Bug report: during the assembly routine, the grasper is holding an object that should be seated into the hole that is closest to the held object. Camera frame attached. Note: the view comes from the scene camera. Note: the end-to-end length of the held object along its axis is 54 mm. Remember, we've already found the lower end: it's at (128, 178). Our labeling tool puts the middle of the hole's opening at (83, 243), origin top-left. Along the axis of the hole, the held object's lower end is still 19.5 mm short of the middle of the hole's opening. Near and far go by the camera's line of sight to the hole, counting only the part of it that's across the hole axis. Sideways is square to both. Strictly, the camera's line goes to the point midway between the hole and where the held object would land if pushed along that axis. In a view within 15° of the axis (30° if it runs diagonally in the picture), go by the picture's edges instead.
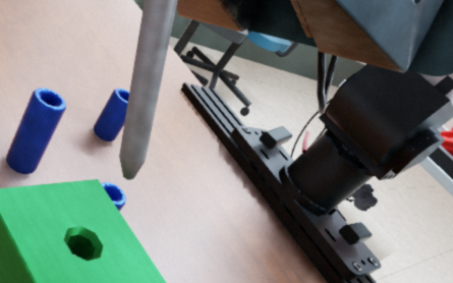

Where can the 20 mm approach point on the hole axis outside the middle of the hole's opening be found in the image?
(133, 172)
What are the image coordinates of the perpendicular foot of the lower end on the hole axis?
(132, 174)
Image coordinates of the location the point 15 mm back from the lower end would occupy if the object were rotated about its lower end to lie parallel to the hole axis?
(179, 106)
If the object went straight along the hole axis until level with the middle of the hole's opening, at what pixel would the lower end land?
(79, 247)
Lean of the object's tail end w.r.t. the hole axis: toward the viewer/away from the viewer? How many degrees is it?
5° away
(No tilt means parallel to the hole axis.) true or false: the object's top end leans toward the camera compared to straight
false
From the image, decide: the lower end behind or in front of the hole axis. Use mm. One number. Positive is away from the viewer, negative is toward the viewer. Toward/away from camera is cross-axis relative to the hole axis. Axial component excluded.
-2
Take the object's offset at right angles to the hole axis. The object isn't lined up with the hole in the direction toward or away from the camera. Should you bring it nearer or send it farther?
Farther
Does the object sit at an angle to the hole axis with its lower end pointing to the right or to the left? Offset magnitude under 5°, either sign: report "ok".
Right
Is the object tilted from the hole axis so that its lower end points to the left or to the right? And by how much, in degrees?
22° right
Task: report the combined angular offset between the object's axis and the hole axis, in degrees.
23
